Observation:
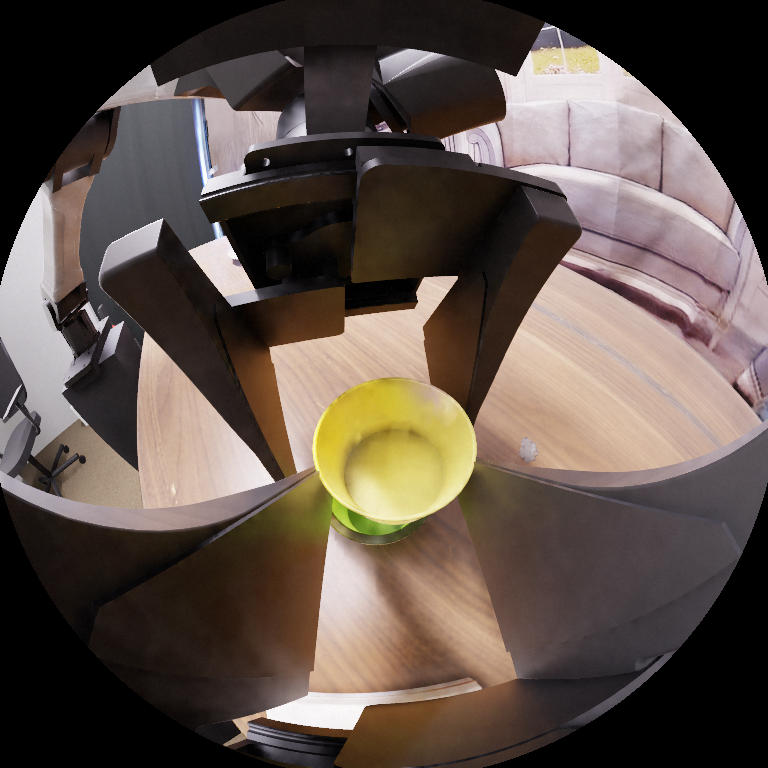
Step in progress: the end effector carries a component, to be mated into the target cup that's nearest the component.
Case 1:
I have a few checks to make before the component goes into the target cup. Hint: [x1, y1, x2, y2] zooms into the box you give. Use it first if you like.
[230, 390, 500, 660]
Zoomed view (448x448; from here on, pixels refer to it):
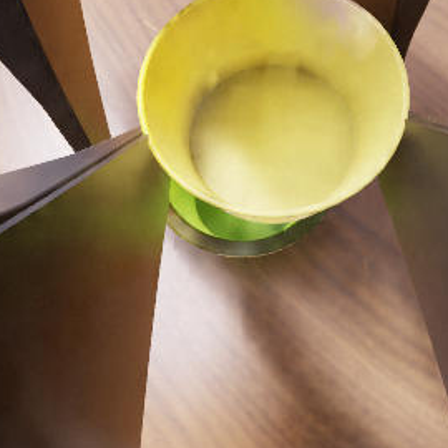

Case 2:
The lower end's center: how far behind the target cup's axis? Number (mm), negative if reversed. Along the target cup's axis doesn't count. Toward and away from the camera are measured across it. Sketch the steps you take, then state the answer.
Lower end at (272, 137), target cup at (241, 160)
Gap along the axis ≈ 22.3 mm
Pushed straight in, it lands at (271, 170)
Its miss has a component of 11.3 px toward the viewer
Scale that way ≈ 3.21 px/mm
Offset = 11.3 / 3.21 = 3.5 mm
Answer: -3.5

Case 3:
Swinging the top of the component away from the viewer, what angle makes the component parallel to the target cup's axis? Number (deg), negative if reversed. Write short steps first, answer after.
If it were straight, the component would be seen about 25° from end-on
It's seen about 22° from end-on
Its top leans 25 - 22 = 3° toward the viewer, so its lower end points away from the viewer
Answer: +3

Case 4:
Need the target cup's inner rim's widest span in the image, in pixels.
165

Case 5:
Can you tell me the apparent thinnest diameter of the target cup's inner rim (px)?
148

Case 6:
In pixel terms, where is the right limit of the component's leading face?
(360, 131)

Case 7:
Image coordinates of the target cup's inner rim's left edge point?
(159, 160)

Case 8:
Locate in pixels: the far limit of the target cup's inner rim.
(240, 90)

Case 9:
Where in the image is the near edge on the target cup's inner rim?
(243, 240)

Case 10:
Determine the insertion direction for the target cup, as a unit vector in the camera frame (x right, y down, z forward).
[0.01, 0.70, 0.72]

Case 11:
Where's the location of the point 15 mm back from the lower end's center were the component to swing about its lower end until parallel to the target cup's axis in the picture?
(273, 107)
